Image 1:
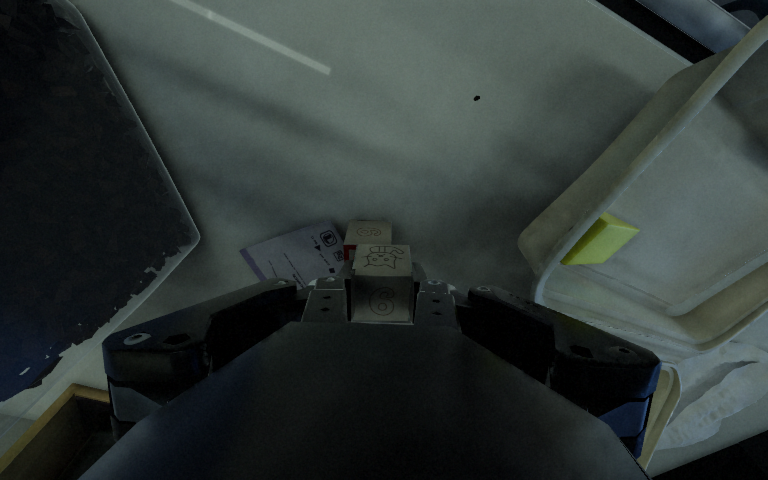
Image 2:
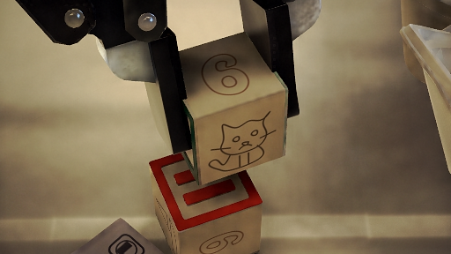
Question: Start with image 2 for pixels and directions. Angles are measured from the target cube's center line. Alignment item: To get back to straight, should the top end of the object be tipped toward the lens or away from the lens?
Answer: The top end should be tipped 4° toward the lens.
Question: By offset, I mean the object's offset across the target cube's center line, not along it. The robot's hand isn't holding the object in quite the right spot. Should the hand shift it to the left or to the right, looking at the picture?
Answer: It should shift it to the left.
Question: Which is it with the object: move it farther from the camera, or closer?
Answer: Move it closer to the camera, 9.9 mm.
